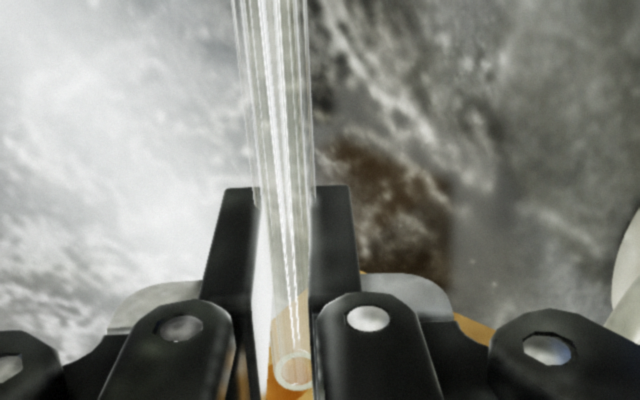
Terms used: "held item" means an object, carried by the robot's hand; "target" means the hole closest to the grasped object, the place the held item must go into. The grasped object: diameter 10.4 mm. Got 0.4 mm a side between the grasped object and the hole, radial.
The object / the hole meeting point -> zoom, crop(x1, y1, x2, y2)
crop(200, 190, 410, 400)
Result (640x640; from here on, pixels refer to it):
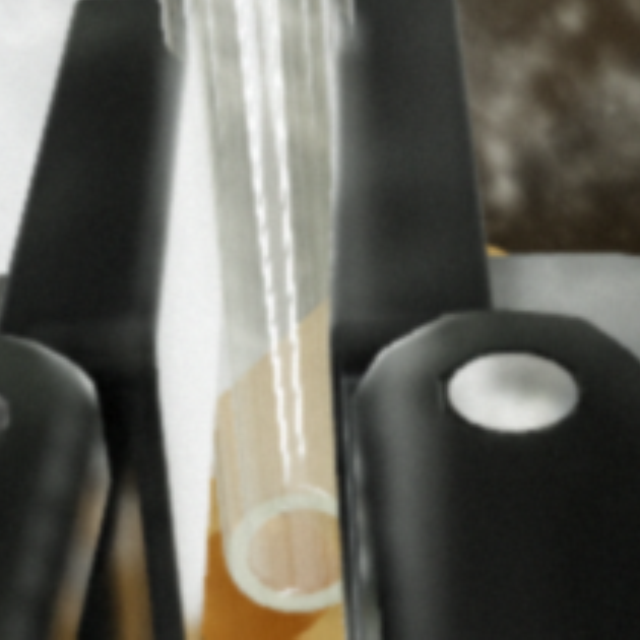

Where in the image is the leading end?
(301,552)

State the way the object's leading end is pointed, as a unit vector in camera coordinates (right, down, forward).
[0.03, 0.82, 0.57]

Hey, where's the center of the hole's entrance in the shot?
(259,580)

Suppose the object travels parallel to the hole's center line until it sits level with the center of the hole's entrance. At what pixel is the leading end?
(305,573)

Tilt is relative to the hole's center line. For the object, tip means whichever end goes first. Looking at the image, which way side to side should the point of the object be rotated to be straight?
Right

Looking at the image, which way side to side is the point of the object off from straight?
Left

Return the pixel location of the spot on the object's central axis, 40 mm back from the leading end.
(263,80)
